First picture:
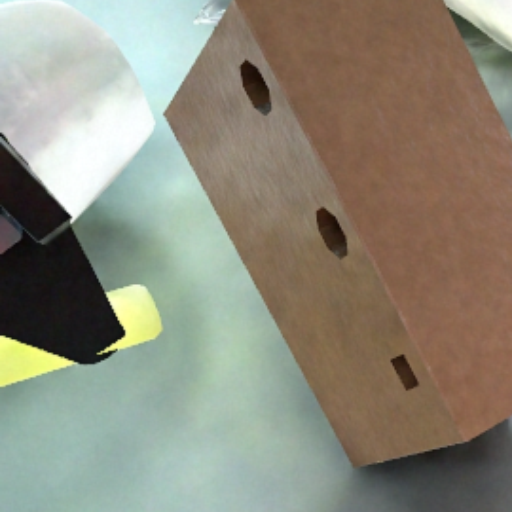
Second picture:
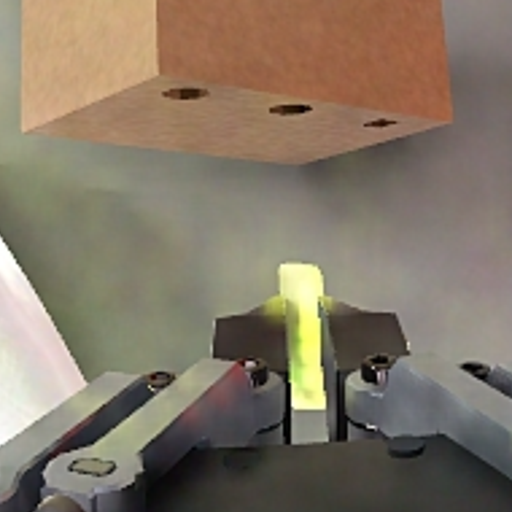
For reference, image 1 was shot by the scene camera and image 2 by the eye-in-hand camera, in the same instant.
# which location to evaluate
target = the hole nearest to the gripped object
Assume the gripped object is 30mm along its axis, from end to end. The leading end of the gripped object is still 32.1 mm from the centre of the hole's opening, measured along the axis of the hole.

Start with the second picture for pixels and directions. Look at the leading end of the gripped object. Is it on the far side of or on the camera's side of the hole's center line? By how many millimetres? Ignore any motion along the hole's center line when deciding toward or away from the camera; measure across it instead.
0 mm
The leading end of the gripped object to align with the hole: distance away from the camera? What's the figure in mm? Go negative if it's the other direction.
0
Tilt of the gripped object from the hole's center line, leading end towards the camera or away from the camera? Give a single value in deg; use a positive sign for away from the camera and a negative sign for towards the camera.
8
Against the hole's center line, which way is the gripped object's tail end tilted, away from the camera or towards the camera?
towards
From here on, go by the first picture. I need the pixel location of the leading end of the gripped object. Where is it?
[155, 308]
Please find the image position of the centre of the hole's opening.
[331, 233]
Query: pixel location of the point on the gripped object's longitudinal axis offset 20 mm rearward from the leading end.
[22, 348]
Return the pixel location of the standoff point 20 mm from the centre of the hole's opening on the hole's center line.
[225, 278]
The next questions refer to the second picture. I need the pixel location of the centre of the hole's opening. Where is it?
[290, 109]
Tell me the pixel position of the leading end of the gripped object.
[298, 263]
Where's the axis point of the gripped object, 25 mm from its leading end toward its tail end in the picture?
[303, 385]
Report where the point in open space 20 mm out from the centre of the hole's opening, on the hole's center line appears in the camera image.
[295, 204]
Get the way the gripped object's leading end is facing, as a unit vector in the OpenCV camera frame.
[-0.02, -0.92, 0.39]
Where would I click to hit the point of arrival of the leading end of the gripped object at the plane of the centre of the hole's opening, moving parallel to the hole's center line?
[290, 109]
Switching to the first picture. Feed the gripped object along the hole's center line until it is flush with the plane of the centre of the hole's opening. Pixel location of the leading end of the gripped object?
[332, 232]
